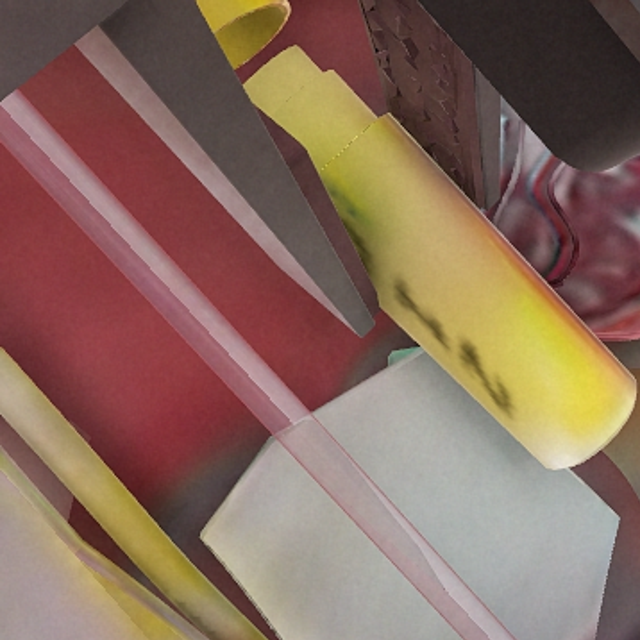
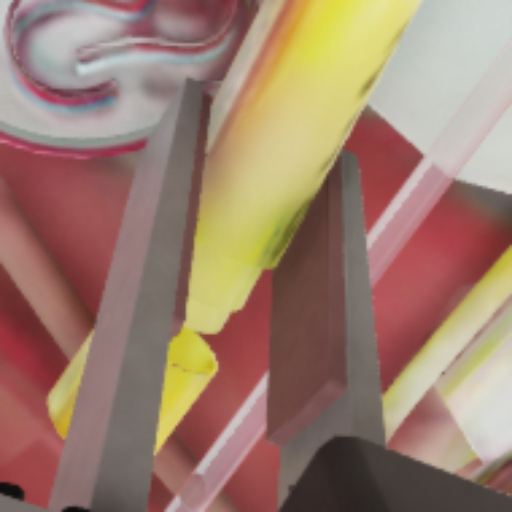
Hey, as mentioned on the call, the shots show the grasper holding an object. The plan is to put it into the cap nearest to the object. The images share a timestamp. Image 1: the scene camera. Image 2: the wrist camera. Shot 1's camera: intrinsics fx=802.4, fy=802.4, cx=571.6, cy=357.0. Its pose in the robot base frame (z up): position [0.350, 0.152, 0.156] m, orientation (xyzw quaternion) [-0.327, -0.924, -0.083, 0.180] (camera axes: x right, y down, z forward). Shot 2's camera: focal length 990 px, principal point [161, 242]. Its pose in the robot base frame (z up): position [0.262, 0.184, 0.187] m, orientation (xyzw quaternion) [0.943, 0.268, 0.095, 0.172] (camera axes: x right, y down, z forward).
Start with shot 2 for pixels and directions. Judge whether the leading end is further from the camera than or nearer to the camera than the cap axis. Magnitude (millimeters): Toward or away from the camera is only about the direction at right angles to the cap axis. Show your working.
Shot 2: leading end at [181, 308], cap at [165, 335]
Shot 1: leading end at [258, 83], cap at [227, 50]
Let g be the gap along the axis, d the offset away from shot 2's camera, and s the offset to the right in shot 2
s ≈ -0.5 mm
In shot 2 it looks 5.9 mm out along the axis: 0.93 g + 0.36 d = 5.9
In shot 1 it looks 0.6 mm across the axis (right is positive): -0.51 d - 0.86 s = 0.6
Solving: g = 6.5 mm, d = -0.3 mm
Answer: Nearer, 0.3 mm
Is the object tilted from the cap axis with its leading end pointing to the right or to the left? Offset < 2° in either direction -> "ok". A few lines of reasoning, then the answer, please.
Leading end at [181, 308]
50 mm back along its center line: [305, 70]
If it were straight, that would be at [336, 89]
The difference has a component of 36.7 px to the left
At about 5.68 px/mm, that's 36.7 / 5.68 = 6.5 mm
Its tail end leans asin(6.5 / 50) = 7° that way, so its leading end points to the right
Answer: Right
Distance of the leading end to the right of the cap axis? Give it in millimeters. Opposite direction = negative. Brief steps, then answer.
Leading end at [181, 308], cap at [165, 335]
Gap along the axis ≈ 6.5 mm
Pushed straight in, it lands at [162, 334]
Its miss has a component of 2.7 px to the left
Scale that way ≈ 5.19 px/mm
Offset = 2.7 / 5.19 = 0.5 mm
Answer: -0.5
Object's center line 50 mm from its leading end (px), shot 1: [476, 305]
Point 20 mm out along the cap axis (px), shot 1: [312, 156]
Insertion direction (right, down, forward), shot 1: [-0.58, -0.77, -0.25]
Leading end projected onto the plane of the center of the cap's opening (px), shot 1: [230, 47]
